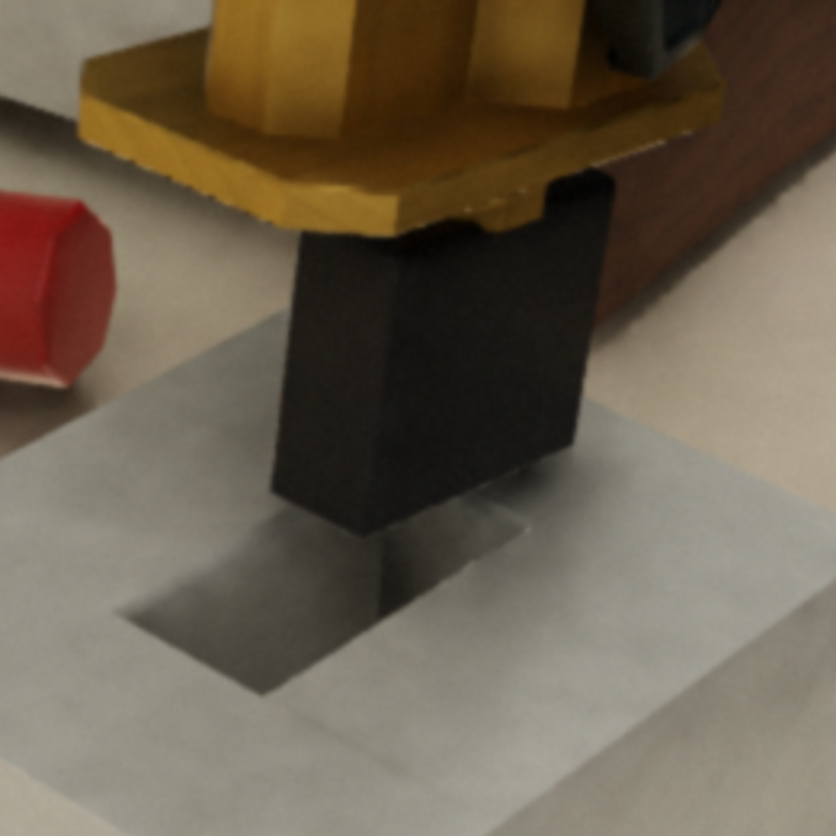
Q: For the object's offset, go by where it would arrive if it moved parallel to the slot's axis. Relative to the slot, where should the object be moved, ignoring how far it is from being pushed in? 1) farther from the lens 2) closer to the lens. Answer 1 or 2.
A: 2
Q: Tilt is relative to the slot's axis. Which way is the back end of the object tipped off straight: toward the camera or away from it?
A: The back end is tipped away from the camera.
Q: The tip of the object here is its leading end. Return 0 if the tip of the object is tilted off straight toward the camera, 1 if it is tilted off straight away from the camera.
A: 0
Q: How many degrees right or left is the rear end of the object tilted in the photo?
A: 4° right.
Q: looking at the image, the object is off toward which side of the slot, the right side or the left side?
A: the right side
